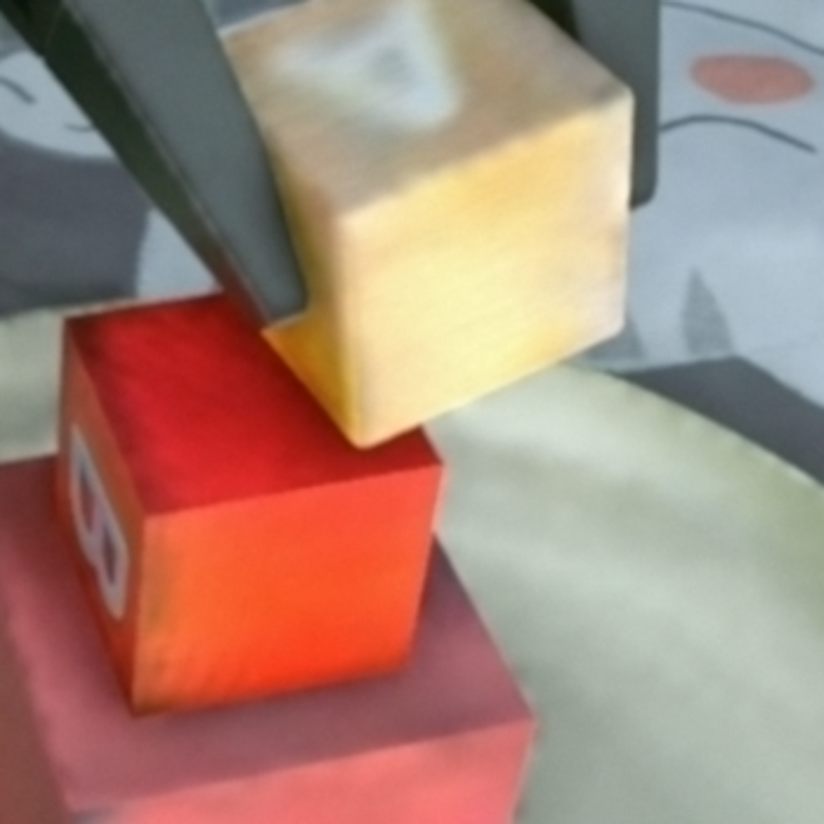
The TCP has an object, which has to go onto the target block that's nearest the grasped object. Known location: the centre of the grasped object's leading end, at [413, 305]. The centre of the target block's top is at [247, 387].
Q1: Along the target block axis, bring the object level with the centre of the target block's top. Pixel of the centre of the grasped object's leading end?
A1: [405, 361]
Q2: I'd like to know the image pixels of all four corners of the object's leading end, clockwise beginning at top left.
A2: [212, 278], [463, 170], [629, 334], [359, 456]
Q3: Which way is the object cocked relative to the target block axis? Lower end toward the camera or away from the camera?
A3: away
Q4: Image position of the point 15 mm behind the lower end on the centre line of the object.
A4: [408, 188]
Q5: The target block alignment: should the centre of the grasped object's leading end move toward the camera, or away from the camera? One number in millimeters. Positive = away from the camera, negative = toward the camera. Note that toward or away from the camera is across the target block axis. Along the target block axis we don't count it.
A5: -6.7
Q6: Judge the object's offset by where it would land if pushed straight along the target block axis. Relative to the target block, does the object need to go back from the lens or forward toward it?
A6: Forward toward the lens, 6.7 mm.
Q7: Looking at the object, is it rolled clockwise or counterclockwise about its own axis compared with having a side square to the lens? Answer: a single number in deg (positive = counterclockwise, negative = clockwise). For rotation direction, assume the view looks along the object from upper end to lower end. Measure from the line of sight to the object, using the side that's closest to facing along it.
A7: 29
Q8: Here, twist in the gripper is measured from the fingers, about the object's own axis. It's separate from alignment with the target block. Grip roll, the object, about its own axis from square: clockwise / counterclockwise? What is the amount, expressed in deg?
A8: 8° counterclockwise
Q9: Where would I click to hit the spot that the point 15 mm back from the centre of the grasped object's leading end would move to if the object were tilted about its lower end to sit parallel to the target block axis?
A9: [433, 182]
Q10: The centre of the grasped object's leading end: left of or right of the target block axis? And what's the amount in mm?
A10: 15.0 mm right
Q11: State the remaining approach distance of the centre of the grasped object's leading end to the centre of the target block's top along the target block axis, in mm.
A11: 7.3 mm
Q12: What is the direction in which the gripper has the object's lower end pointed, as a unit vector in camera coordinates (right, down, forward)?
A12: [0.17, 0.69, 0.70]
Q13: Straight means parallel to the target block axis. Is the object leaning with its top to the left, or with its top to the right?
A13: Top to the left
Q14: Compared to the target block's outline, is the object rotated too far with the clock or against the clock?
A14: against
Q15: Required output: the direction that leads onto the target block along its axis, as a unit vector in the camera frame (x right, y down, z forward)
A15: [0.00, 0.73, 0.68]
